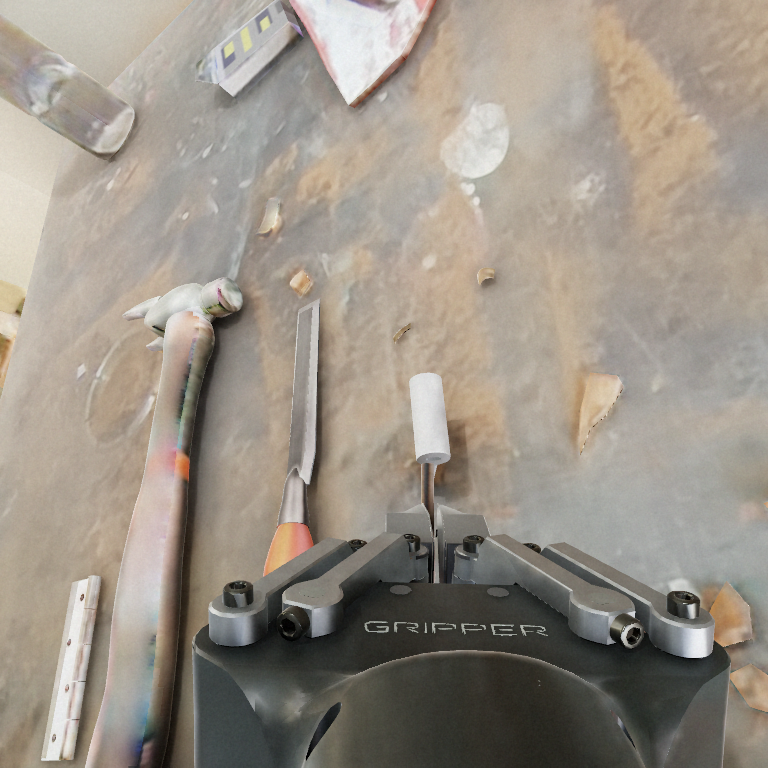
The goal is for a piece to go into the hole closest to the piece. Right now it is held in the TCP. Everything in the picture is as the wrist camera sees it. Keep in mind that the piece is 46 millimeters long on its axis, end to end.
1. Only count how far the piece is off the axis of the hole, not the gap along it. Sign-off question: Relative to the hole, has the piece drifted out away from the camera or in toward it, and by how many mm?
In toward the camera, 4.9 mm
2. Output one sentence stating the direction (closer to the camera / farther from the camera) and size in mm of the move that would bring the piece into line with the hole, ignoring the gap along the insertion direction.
Move it 4.9 mm farther from the camera.
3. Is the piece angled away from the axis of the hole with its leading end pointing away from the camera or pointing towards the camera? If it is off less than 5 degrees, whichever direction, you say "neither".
neither
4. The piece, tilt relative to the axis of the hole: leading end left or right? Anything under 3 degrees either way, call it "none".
right
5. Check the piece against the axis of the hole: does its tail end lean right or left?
left
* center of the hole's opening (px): [433, 459]
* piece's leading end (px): [427, 463]
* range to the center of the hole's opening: 24.6 cm
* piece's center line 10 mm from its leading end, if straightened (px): [430, 490]
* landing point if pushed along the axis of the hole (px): [426, 454]
